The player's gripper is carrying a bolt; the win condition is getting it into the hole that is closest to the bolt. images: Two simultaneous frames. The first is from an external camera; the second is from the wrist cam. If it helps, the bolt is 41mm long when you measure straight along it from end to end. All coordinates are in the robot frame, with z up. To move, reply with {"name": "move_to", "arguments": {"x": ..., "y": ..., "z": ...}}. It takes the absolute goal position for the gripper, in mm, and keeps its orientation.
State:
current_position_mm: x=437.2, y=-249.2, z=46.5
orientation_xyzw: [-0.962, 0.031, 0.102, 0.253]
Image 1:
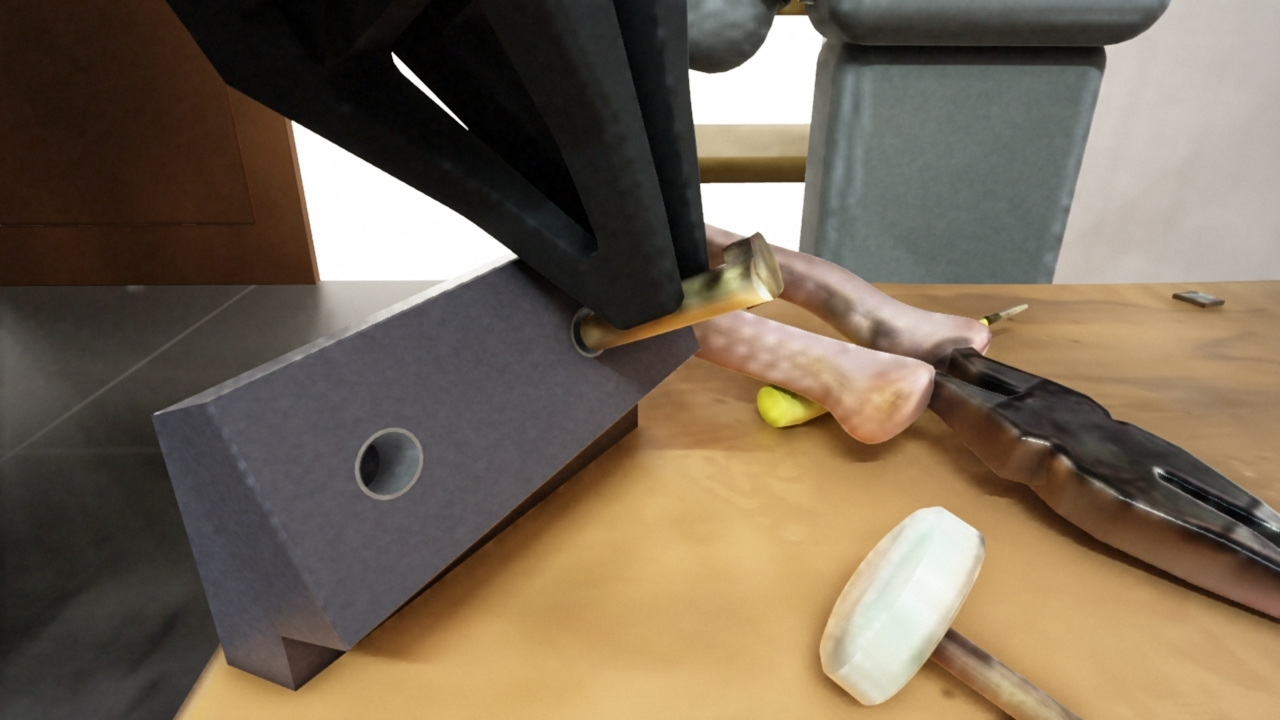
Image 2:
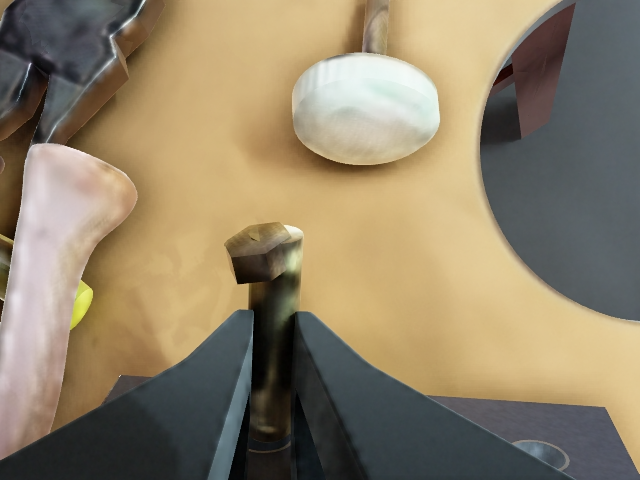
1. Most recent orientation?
[-0.962, 0.031, 0.102, 0.253]
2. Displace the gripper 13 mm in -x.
{"name": "move_to", "arguments": {"x": 424.2, "y": -249.2, "z": 46.5}}
